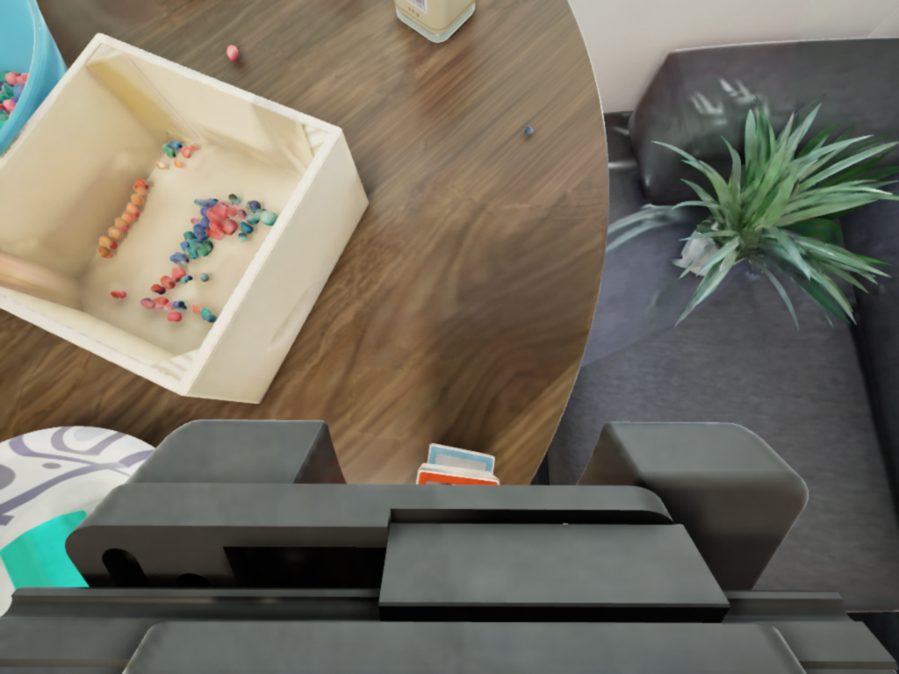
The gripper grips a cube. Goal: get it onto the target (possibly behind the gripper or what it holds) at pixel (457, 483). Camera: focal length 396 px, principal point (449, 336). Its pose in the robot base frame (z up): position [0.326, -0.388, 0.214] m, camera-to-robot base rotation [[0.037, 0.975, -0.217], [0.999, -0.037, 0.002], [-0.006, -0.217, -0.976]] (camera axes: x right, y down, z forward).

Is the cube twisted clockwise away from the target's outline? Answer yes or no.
No
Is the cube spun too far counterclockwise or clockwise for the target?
Counterclockwise
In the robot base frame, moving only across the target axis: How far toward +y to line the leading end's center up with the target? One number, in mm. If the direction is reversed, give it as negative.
3
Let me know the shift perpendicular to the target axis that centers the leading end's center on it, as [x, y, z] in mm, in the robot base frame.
[-7.1, 2.8, 0.0]
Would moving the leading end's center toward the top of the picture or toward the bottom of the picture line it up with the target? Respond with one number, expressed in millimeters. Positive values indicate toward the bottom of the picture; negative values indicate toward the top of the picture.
-7
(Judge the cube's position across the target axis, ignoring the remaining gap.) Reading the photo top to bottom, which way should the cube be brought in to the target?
Toward the top
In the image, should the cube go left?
No
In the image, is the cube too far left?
Yes
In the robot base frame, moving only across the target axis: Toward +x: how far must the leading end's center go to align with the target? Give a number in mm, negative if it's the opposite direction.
-7
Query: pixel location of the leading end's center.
(452, 504)
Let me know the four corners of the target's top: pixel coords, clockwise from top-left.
(431, 445), (495, 457), (485, 523), (419, 510)
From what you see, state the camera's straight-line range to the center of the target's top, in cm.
18.5 cm
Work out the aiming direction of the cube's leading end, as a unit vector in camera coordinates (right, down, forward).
[0.00, 0.19, 0.98]
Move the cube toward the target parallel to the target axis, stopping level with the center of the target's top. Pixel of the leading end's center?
(452, 501)
